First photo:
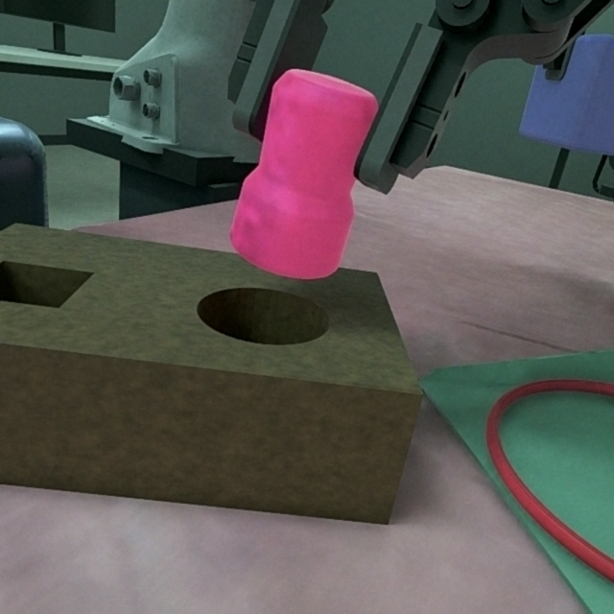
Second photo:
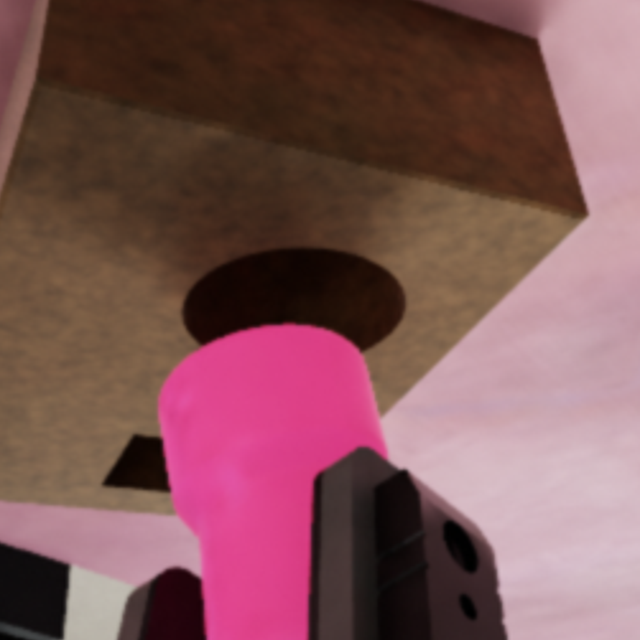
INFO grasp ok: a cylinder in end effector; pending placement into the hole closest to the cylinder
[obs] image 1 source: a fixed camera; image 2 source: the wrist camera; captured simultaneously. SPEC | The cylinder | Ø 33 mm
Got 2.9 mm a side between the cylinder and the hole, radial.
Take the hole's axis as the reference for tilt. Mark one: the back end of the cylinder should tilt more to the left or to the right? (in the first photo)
left

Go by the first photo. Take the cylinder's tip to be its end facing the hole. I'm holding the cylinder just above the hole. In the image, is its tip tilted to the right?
No

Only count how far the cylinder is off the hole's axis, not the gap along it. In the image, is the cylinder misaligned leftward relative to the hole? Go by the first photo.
No

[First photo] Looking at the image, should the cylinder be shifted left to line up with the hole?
Yes

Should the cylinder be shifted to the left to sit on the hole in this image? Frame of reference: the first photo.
Yes

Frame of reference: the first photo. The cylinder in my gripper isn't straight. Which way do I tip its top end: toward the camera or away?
Away from the camera.

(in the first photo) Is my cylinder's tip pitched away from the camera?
Yes.

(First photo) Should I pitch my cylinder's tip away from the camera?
No.

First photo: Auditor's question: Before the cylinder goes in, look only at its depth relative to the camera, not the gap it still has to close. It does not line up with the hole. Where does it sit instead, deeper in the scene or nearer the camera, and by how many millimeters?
Deeper in the scene, 7.8 mm
